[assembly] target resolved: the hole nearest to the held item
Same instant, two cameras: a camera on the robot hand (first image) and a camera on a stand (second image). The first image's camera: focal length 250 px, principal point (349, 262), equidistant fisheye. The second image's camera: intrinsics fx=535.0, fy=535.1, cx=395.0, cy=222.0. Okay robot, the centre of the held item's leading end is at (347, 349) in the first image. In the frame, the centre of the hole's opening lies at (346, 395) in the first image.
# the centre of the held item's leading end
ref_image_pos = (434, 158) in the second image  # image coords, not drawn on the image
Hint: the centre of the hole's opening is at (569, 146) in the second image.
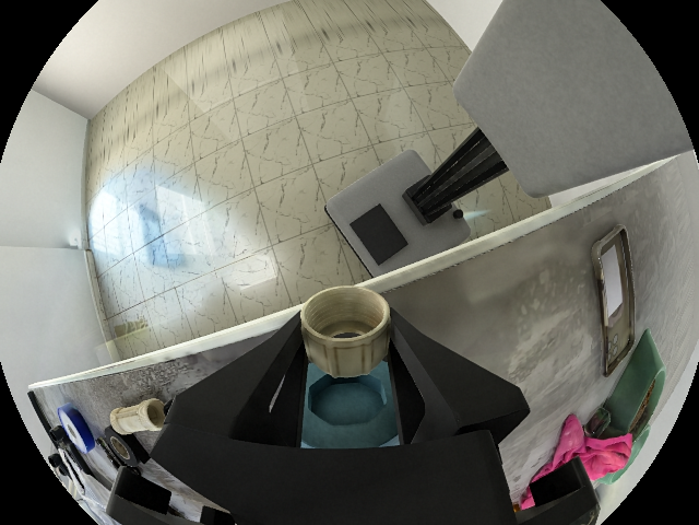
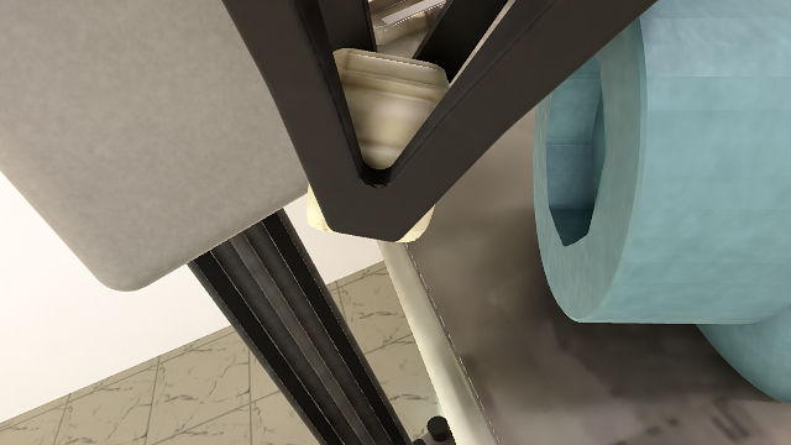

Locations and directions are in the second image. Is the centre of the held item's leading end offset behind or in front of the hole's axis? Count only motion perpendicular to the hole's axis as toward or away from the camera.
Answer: Behind
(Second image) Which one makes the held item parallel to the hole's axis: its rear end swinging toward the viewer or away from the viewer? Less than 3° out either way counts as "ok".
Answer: Away
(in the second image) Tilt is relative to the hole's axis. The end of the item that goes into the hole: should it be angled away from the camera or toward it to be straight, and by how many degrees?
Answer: Toward the camera, 6°
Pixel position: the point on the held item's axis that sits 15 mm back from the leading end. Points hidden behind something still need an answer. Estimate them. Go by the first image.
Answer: (346, 326)
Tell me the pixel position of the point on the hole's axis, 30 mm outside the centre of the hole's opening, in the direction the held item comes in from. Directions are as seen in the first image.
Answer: (342, 352)
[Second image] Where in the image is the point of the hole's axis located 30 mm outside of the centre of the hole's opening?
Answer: (427, 146)
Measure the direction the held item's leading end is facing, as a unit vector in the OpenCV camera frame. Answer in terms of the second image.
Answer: [0.99, 0.15, 0.08]
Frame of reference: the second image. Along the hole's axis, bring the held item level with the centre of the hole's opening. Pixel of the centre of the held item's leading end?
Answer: (564, 158)
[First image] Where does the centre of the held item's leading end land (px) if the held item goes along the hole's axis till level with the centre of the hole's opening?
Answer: (350, 389)
